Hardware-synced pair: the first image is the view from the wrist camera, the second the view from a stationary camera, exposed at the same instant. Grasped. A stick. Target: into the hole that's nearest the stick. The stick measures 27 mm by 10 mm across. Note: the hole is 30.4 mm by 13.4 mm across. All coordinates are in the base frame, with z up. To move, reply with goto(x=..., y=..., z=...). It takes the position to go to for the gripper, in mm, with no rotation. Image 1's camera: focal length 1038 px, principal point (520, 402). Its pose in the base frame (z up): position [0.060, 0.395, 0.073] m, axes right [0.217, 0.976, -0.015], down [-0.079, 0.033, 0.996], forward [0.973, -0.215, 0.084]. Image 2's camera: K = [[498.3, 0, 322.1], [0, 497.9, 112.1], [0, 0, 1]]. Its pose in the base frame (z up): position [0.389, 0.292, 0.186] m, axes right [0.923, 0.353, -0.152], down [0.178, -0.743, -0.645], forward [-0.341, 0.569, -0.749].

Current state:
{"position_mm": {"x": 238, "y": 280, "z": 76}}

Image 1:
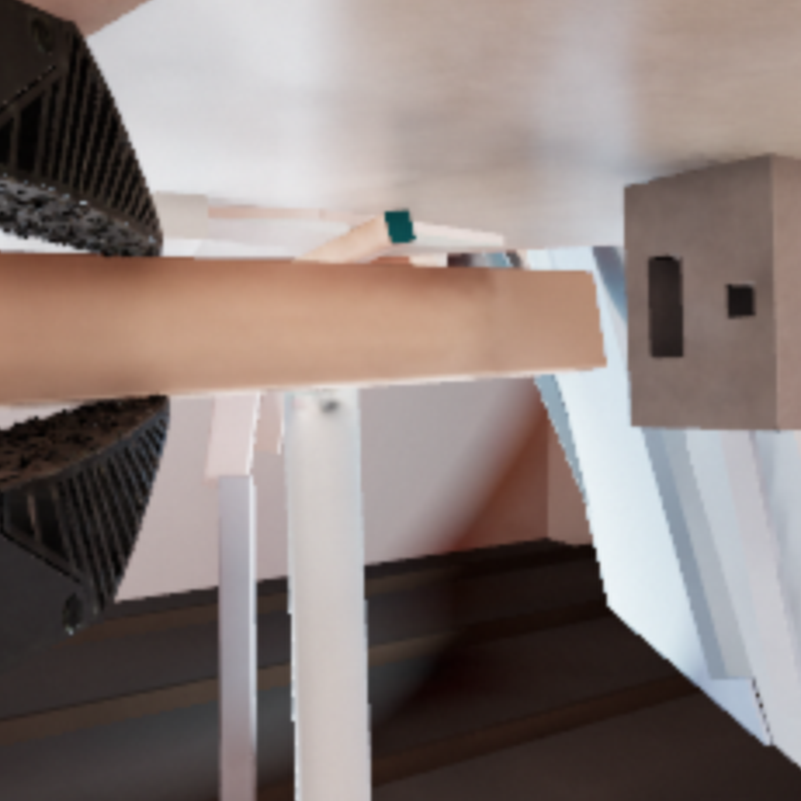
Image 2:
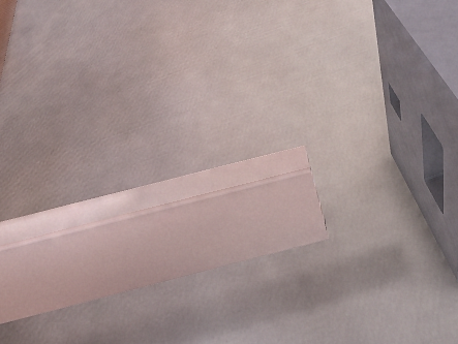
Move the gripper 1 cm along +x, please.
goto(x=248, y=280, z=76)

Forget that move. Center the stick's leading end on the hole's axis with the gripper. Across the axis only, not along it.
goto(x=238, y=280, z=71)
